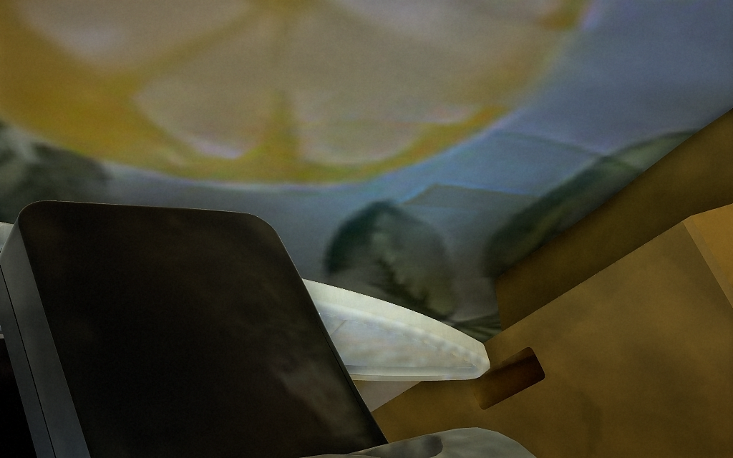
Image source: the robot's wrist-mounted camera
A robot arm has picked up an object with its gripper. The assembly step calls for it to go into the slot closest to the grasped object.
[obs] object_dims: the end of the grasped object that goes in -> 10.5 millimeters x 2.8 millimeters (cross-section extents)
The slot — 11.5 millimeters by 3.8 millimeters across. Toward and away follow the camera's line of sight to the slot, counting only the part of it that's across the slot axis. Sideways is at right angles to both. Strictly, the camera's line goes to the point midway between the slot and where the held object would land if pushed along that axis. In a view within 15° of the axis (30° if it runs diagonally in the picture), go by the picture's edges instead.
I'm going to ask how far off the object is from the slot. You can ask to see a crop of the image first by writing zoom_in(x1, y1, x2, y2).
zoom_in(320, 148, 630, 458)
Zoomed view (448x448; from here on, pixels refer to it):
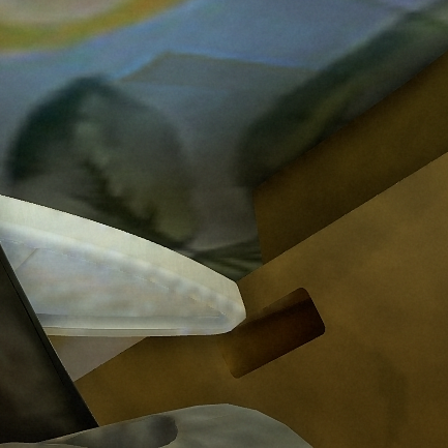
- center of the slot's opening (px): [268, 334]
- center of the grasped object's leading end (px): [235, 309]
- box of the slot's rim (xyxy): [213, 284, 328, 380]
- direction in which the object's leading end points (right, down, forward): [0.81, 0.21, 0.55]
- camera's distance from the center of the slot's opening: 10.0 cm
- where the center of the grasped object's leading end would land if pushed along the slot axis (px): [260, 300]
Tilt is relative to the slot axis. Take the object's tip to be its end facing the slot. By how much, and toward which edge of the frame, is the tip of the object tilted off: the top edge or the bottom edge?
22.2° toward the bottom edge
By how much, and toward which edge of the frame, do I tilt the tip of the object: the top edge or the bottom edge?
22.2° toward the top edge
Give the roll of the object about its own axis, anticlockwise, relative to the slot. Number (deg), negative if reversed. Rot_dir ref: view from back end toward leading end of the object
10.3
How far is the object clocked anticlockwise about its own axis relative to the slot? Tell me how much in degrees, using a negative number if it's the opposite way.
10.3
